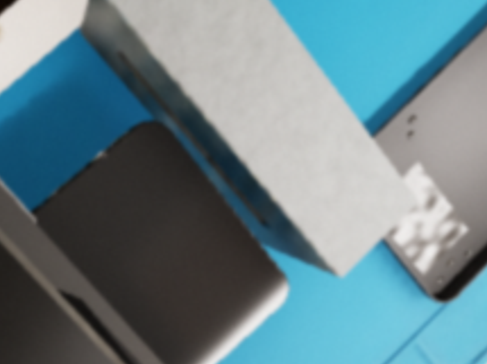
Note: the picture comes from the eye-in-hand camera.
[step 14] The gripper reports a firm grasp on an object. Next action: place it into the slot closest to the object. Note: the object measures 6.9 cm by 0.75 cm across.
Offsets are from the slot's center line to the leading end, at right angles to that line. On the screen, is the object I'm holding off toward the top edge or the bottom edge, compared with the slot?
bottom
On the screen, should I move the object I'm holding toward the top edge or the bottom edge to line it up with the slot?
top
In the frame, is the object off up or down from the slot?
down
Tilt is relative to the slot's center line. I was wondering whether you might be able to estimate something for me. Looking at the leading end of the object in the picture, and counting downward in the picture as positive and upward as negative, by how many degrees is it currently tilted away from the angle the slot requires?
+2°
